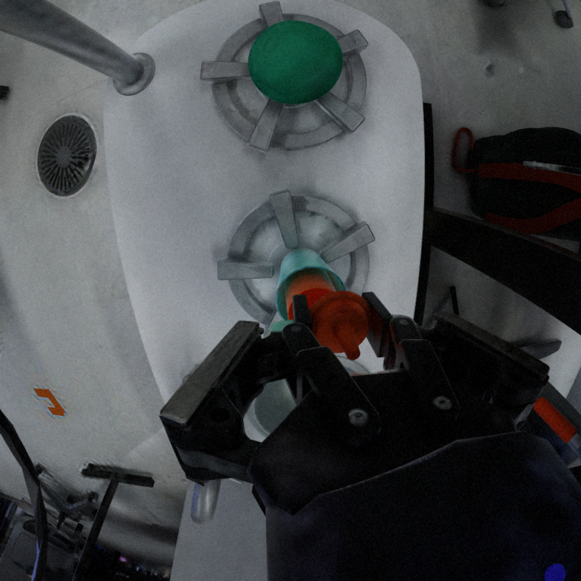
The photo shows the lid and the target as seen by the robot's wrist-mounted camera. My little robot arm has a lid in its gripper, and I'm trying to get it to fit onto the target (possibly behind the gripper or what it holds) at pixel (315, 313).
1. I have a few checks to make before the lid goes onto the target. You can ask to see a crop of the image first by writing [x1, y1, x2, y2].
[210, 250, 370, 410]
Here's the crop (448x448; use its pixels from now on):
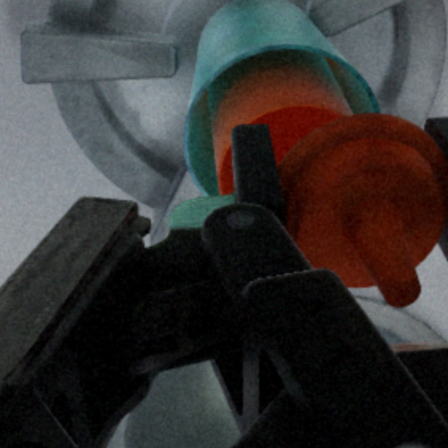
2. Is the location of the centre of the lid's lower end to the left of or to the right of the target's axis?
right
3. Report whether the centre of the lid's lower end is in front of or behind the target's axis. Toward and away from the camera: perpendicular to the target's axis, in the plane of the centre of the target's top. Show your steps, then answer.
Leading end at [358, 196], target at [296, 176]
Gap along the axis ≈ 27.3 mm
Pushed straight on, it lands at [334, 137]
Its miss has a component of 24.7 px toward the viewer
Scale that way ≈ 4.02 px/mm
Offset = 24.7 / 4.02 = 6.1 mm
So: in front
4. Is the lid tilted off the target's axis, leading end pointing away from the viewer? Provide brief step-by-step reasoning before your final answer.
If it were straight, the lid would be seen about 31° from end-on
It's seen about 36° from end-on
Its back end leans 36 - 31 = 5° away from the viewer, so its leading end points toward the viewer
So: no
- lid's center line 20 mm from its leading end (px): [387, 258]
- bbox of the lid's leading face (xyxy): [266, 113, 446, 271]
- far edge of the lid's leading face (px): [379, 264]
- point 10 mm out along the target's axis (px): [302, 197]
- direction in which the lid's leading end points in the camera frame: [-0.11, -0.44, 0.89]
